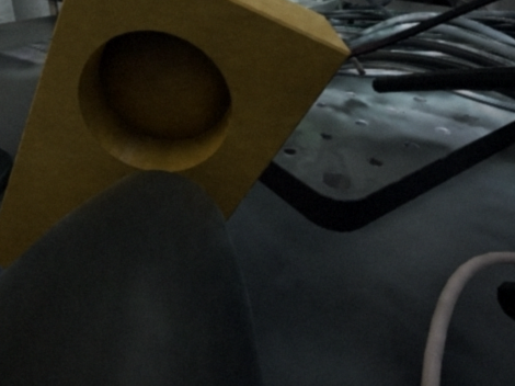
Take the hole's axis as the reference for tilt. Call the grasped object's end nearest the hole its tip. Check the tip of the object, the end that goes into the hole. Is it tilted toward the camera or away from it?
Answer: Away from it
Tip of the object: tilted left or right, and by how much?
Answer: Right by 3°
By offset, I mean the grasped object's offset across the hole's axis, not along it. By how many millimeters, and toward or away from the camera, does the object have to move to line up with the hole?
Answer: 15.3 mm toward the camera.
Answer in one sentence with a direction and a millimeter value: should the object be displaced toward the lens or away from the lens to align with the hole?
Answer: It should be displaced 15.3 mm toward the lens.
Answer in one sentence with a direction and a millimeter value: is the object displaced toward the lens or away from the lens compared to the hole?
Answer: It is displaced 15.3 mm away from the lens.
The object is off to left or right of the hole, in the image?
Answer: Right
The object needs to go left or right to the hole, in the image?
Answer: Left
